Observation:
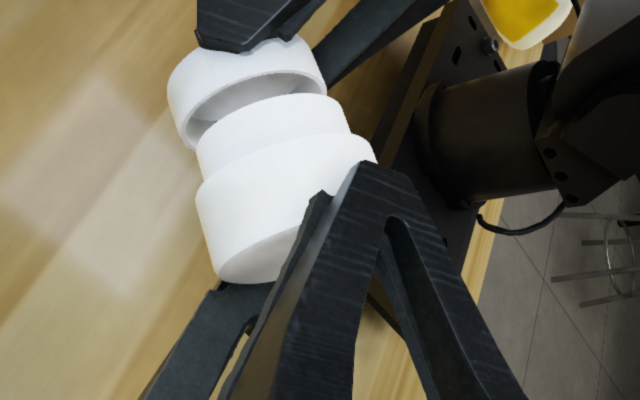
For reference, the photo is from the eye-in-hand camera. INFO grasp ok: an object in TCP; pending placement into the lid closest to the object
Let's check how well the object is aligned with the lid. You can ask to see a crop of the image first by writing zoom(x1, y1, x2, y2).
zoom(90, 0, 450, 360)
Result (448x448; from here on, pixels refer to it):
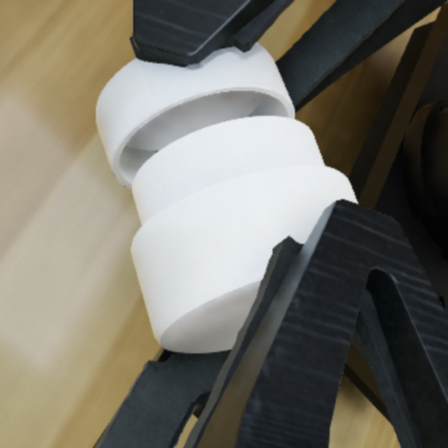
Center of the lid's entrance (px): (205, 145)
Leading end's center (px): (224, 168)
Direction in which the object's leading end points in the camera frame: [-0.31, -0.90, 0.31]
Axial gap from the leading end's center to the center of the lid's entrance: 12.7 mm
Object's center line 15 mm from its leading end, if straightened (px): (257, 254)
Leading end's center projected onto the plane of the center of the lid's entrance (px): (199, 100)
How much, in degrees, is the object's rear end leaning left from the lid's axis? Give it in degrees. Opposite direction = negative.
2
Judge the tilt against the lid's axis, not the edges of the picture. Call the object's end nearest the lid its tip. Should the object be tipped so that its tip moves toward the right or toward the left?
Its tip should move toward the left.
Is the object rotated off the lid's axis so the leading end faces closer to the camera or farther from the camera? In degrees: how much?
Closer, 1°
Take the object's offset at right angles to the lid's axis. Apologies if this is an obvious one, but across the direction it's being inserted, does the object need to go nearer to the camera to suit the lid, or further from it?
further
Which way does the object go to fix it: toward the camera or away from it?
Away from the camera, 14.5 mm.
